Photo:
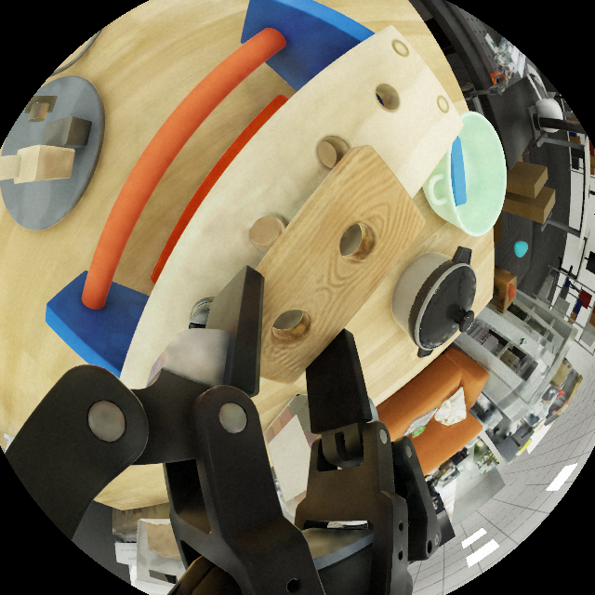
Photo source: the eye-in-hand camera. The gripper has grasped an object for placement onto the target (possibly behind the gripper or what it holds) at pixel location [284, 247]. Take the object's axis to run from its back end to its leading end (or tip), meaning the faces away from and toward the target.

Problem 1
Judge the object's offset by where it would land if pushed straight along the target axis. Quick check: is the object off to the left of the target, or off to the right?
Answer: It's off to the right.

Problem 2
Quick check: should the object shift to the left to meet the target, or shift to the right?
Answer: It should shift to the left.

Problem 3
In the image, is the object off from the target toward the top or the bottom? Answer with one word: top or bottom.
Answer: bottom

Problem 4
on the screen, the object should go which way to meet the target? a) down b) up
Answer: b

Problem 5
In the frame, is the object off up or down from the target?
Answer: down
